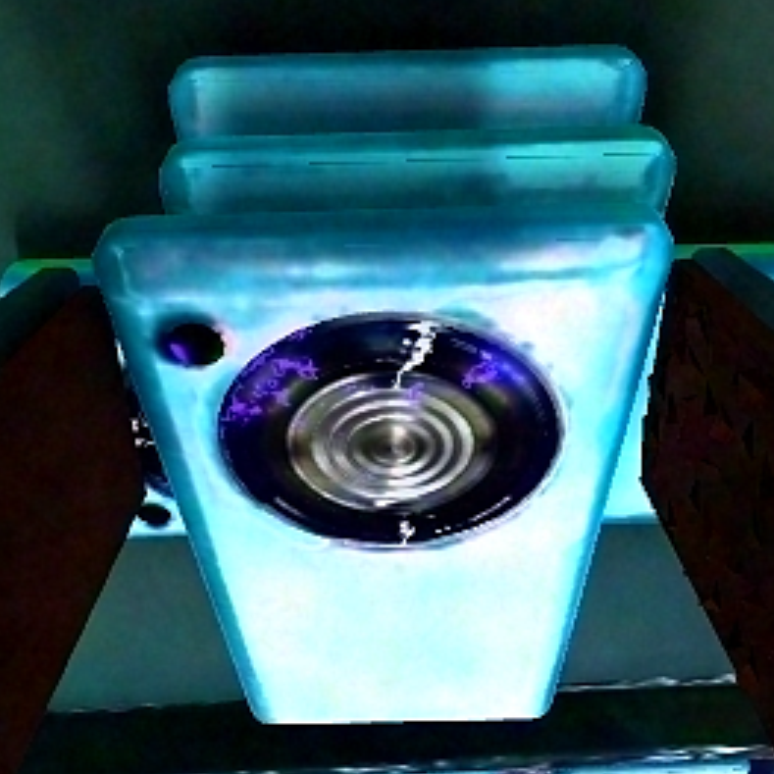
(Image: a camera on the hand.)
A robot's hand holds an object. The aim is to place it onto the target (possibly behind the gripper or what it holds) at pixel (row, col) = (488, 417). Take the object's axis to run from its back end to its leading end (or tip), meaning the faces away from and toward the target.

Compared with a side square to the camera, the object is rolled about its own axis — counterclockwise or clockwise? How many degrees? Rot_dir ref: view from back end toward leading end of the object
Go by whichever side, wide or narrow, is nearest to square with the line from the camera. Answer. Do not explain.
Counterclockwise, 1°
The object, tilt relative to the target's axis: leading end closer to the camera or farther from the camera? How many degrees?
0°
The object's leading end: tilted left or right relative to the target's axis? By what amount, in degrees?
Right, 1°
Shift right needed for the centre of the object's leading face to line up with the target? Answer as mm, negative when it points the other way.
+3.6
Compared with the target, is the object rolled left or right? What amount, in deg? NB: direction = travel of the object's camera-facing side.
0°
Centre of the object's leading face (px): [394, 529]
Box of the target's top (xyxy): [158, 162, 678, 659]
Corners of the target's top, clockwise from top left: [158, 178], [678, 162], [551, 649], [279, 659]
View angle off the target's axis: 51°
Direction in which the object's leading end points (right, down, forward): [-0.01, -0.75, 0.66]
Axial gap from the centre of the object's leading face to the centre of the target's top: 7.5 mm
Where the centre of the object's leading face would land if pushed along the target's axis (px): [392, 488]
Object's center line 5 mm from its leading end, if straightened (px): [395, 558]
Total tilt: 1°
